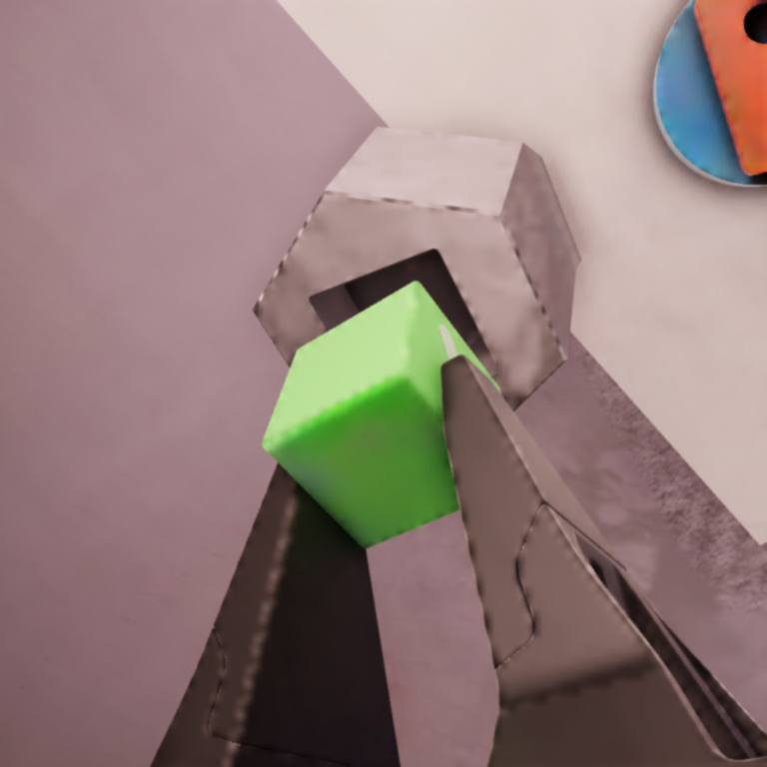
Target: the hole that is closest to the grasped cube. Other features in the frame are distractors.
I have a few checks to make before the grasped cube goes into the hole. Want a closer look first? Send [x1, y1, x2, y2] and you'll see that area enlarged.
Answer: [180, 130, 630, 580]
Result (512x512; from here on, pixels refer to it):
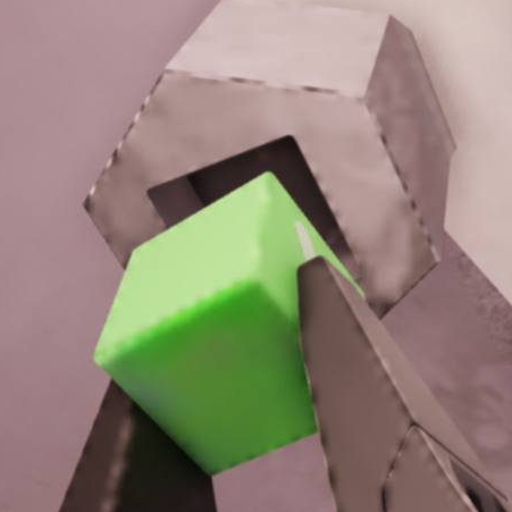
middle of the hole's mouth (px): (254,233)
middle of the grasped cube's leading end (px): (249,271)
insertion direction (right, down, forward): [0.24, -0.57, 0.79]
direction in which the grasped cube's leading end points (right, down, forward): [0.12, -0.58, 0.80]
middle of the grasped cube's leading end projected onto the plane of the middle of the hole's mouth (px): (270,219)
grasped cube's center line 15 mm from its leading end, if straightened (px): (225,328)

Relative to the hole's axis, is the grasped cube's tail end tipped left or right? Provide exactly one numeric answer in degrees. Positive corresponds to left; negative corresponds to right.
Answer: -7

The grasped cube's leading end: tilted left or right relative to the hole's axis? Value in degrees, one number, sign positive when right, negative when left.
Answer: -7

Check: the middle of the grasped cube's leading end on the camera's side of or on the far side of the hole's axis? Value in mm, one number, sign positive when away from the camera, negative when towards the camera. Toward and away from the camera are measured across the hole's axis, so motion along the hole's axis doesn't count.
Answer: -4

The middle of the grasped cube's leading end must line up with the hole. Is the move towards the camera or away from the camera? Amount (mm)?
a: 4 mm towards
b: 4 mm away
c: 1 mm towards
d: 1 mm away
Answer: b

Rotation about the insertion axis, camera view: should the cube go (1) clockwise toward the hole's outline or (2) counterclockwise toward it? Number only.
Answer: 1

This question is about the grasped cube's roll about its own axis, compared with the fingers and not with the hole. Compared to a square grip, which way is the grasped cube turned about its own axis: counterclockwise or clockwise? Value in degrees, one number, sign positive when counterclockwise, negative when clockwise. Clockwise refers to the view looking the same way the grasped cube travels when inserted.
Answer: +1

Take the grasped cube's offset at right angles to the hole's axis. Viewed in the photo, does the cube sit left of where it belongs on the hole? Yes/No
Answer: No

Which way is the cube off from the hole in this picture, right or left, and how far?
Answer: Right, 2 mm
